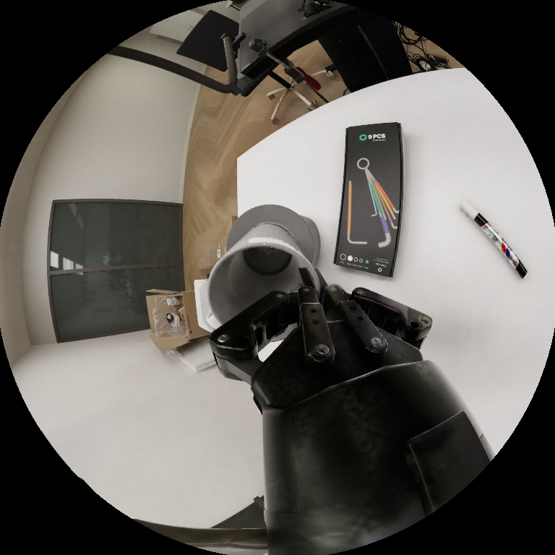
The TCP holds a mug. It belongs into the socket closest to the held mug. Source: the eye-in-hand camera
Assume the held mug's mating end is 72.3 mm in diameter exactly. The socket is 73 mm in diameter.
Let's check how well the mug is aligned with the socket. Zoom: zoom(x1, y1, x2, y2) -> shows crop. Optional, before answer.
zoom(210, 200, 340, 330)
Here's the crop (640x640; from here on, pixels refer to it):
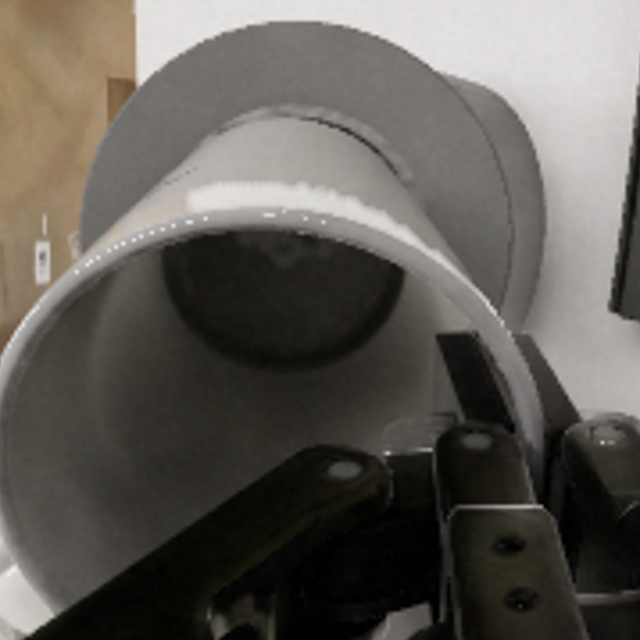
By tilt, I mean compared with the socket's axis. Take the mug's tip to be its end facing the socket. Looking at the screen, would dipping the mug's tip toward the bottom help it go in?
Yes
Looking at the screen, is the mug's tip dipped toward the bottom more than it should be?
No
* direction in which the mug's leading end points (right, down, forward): [-0.02, -0.41, 0.91]
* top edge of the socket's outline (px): (293, 116)
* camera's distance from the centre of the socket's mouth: 28.5 cm
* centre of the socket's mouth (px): (293, 238)
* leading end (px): (285, 246)
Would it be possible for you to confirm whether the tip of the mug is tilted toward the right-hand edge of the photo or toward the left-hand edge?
It is tilted toward the left-hand edge.
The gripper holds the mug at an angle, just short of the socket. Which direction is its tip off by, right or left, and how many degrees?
Left, 2 degrees
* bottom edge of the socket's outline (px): (294, 359)
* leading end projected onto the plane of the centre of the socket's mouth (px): (291, 239)
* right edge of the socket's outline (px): (417, 239)
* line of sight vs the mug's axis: 16 degrees
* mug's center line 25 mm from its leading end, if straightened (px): (278, 254)
